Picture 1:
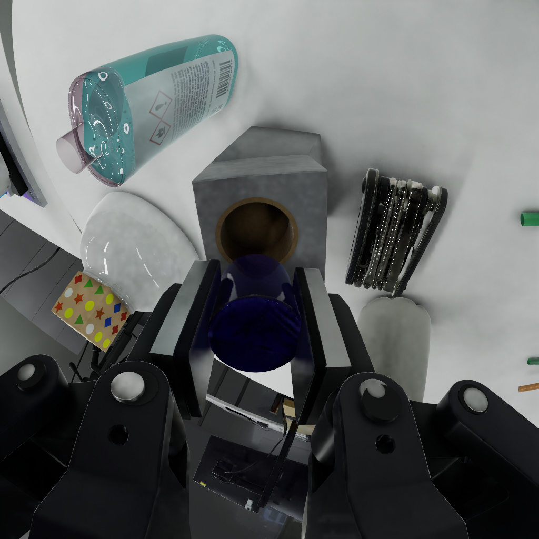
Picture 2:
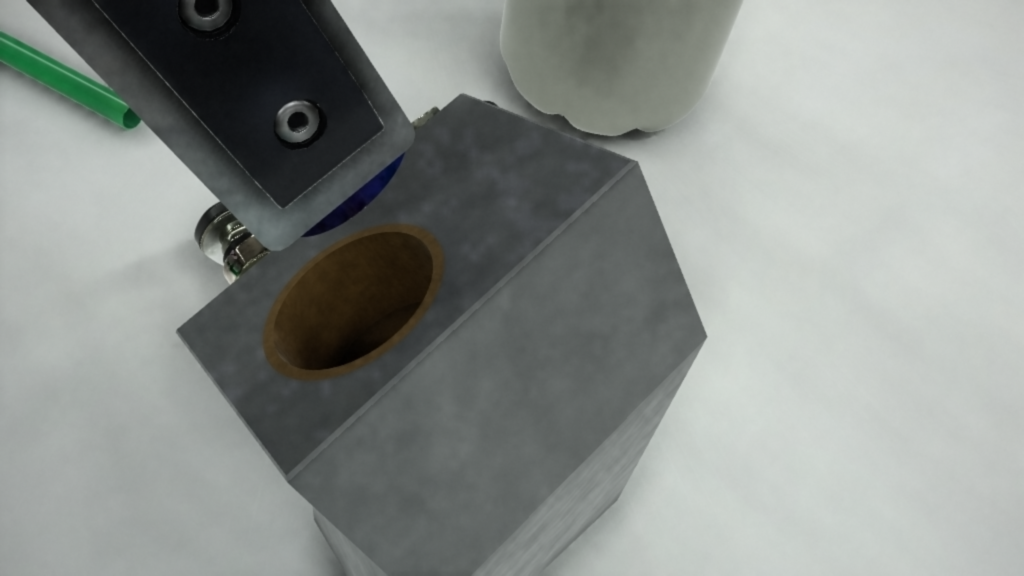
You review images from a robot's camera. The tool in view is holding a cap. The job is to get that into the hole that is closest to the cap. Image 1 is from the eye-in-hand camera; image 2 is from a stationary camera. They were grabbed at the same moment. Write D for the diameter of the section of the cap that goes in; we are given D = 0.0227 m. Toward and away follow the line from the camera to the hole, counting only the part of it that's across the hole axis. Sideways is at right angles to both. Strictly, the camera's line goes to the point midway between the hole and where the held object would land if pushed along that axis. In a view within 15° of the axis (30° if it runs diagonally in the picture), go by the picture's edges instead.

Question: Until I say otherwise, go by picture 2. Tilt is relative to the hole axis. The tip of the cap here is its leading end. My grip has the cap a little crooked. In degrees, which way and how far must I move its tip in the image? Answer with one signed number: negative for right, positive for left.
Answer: 8°
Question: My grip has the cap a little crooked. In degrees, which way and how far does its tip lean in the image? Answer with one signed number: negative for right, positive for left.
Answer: -8°
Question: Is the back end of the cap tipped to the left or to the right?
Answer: left
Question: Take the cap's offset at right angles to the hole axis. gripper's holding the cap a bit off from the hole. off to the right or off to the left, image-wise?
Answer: to the right
